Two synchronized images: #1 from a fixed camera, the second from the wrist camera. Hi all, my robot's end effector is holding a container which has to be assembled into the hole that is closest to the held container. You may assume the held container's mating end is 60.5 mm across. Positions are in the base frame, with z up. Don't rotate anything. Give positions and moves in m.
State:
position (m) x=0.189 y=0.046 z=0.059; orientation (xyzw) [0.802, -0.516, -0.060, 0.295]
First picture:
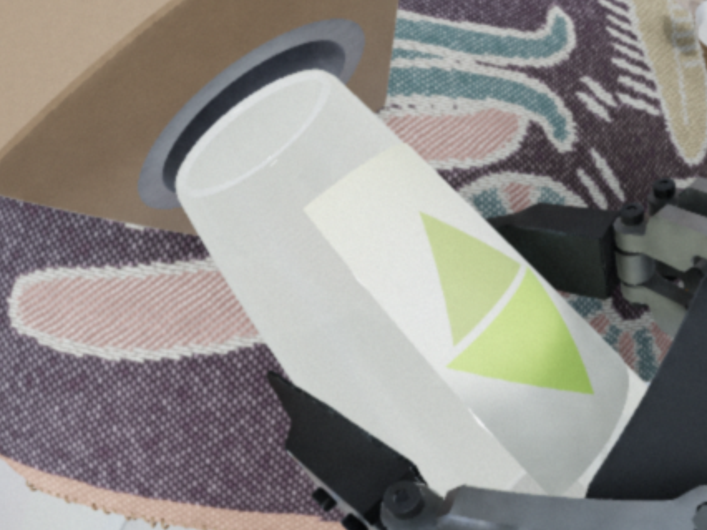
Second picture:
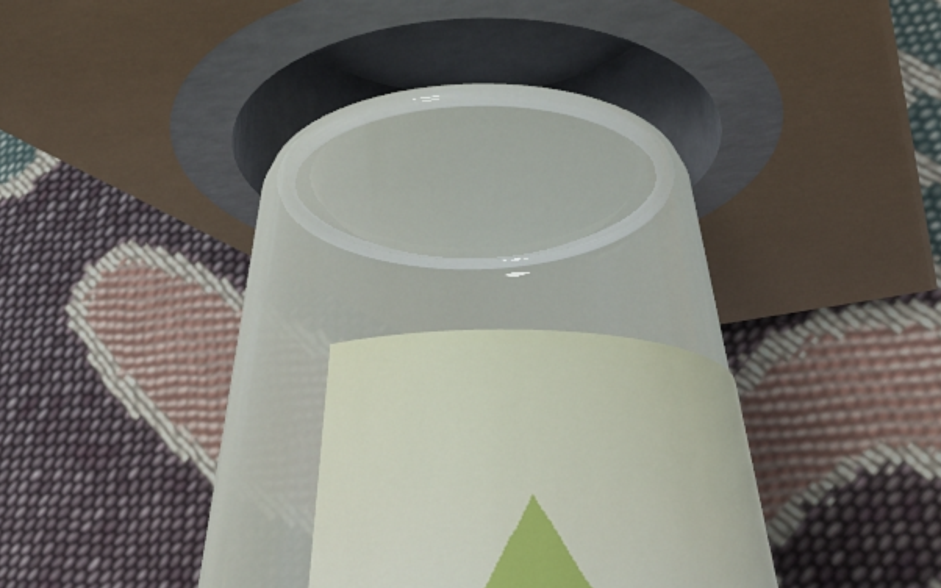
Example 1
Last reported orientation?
[0.802, -0.516, -0.060, 0.295]
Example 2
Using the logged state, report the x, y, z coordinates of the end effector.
x=0.189 y=0.046 z=0.059
